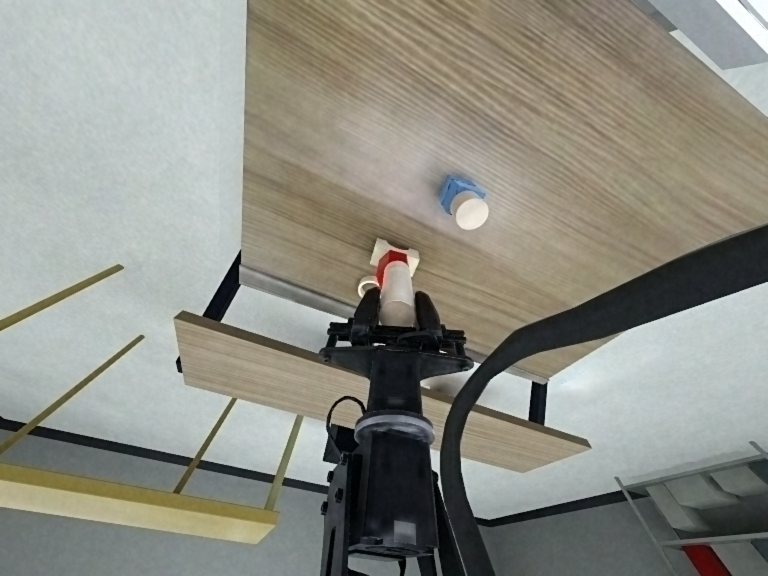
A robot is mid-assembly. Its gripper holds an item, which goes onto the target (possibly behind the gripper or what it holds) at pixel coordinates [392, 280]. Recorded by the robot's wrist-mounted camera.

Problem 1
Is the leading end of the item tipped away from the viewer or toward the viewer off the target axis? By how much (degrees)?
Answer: 9° away
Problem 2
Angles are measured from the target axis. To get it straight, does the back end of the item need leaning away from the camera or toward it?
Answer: Away from the camera
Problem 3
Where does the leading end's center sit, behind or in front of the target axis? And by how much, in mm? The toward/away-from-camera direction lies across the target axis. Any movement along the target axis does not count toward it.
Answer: 13.8 mm in front
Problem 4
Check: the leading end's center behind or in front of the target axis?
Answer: in front
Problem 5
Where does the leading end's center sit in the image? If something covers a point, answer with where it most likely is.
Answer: (397, 272)
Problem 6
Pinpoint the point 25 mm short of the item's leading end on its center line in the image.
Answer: (396, 281)
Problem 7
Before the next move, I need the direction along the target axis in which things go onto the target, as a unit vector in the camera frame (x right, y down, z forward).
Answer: [0.07, -0.58, 0.81]
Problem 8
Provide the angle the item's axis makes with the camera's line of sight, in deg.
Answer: 23
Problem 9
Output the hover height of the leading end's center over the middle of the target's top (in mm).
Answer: 4.8
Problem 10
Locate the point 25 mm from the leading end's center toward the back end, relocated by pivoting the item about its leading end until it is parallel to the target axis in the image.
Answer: (396, 285)
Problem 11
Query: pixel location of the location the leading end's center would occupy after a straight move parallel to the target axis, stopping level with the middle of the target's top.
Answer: (397, 270)
